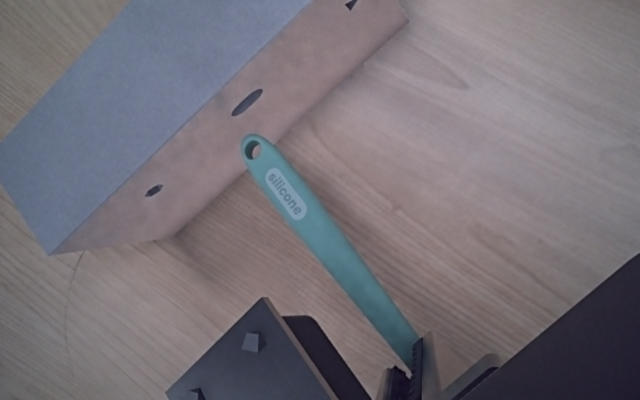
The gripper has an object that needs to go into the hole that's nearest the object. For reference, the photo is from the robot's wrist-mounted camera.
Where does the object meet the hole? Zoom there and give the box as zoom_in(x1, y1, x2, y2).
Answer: zoom_in(140, 30, 340, 230)
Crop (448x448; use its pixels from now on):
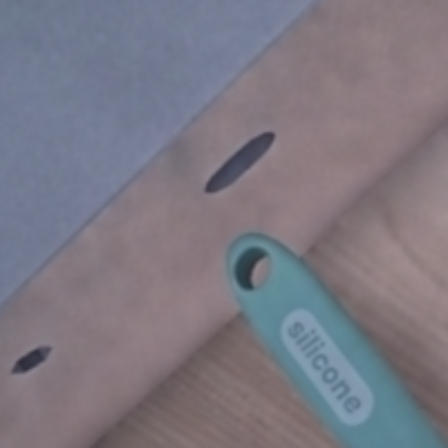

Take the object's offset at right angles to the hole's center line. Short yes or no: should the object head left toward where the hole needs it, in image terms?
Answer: No

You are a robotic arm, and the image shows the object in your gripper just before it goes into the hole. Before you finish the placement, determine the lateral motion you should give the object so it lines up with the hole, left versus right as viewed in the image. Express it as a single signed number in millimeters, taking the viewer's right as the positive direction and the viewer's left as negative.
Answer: +8.7 mm

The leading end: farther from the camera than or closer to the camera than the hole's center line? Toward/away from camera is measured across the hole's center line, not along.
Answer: farther

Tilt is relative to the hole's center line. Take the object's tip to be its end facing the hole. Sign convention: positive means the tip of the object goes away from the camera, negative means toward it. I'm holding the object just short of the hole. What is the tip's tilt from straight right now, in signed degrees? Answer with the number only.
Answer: 15

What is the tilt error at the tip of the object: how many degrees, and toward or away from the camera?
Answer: 15° away from the camera

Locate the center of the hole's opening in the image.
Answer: (240, 163)

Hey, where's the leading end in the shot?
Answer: (237, 242)

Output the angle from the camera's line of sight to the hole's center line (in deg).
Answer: 68

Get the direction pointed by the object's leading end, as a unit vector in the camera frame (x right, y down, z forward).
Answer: [-0.57, -0.70, 0.43]

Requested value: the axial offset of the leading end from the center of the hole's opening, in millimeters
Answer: 9.5

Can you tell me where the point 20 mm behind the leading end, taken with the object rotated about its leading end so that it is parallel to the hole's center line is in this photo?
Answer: (304, 330)

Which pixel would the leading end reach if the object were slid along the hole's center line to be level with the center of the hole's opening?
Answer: (206, 201)
